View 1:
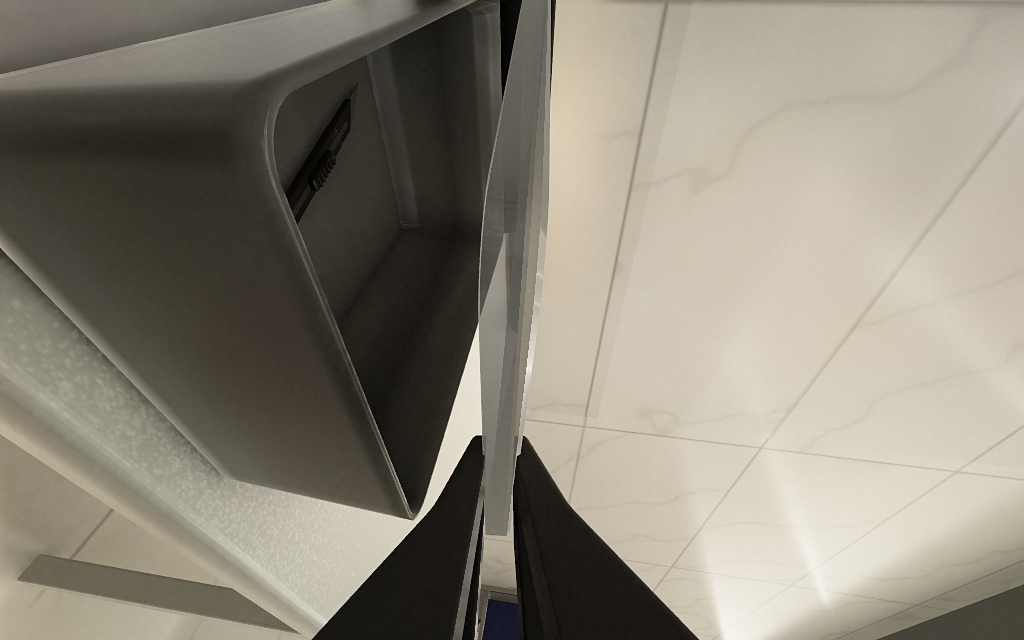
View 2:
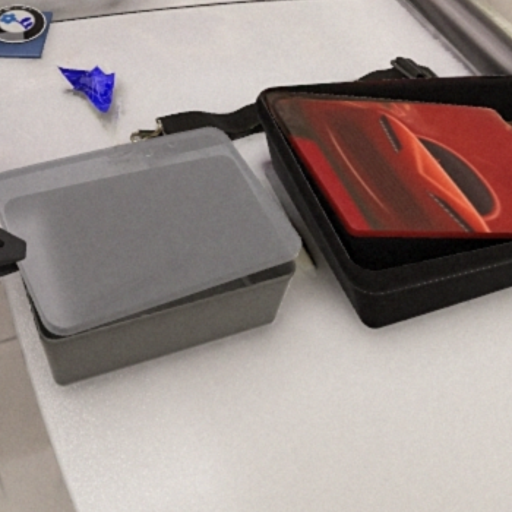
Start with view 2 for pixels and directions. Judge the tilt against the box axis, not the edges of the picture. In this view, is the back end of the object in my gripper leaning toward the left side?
No
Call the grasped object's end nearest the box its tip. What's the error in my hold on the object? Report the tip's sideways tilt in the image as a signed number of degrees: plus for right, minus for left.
-6°
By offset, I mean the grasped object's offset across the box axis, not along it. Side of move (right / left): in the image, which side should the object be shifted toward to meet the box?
Right
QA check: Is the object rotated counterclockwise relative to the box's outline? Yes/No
Yes
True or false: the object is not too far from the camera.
True
